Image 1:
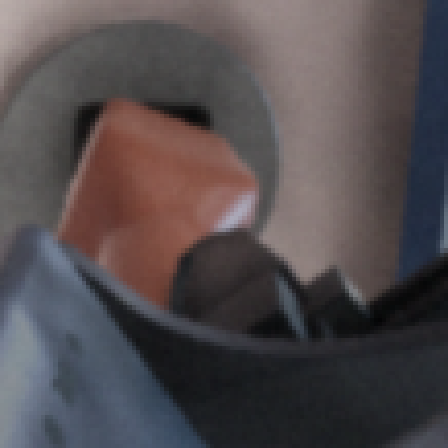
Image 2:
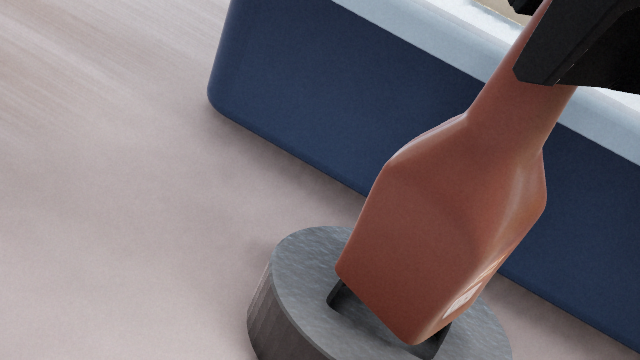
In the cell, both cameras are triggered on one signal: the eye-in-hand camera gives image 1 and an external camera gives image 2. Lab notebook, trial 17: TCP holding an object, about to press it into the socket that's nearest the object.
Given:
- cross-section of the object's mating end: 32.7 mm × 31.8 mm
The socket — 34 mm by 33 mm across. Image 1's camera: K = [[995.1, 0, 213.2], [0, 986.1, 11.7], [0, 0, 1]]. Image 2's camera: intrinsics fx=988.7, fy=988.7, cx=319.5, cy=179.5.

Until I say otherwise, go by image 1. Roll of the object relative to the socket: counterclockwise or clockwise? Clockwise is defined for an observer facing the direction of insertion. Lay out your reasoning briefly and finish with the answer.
Across its leading end, its midline runs from (83, 152) to (212, 202)
Matched to the socket, that would run from (78, 173) to (217, 181)
So it's rolled about 18° clockwise
Answer: clockwise
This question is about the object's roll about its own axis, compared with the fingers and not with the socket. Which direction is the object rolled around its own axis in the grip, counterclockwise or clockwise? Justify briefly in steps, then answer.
Across its leading end, its midline runs from (83, 152) to (212, 202)
Square in the fingers, that would run from (107, 122) to (188, 231)
So it's rolled about 33° counterclockwise
Answer: counterclockwise
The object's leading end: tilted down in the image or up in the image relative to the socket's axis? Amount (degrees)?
up, 2°
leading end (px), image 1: (148, 177)
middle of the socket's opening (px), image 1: (141, 170)
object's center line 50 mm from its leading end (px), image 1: (152, 250)
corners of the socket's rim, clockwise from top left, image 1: (76, 101), (212, 105), (203, 235), (67, 237)
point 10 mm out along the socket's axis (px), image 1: (151, 179)
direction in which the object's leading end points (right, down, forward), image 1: [-0.08, -0.11, 0.99]
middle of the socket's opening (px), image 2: (393, 305)
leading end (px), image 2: (404, 285)
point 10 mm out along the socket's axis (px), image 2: (408, 278)
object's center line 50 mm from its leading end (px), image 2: (487, 158)
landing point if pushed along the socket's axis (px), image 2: (393, 306)
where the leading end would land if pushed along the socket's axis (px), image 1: (140, 170)
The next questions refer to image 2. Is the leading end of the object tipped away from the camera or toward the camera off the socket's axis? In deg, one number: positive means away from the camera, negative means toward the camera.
13
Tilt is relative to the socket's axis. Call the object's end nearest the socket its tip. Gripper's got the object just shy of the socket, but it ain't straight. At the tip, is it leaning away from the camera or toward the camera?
Away
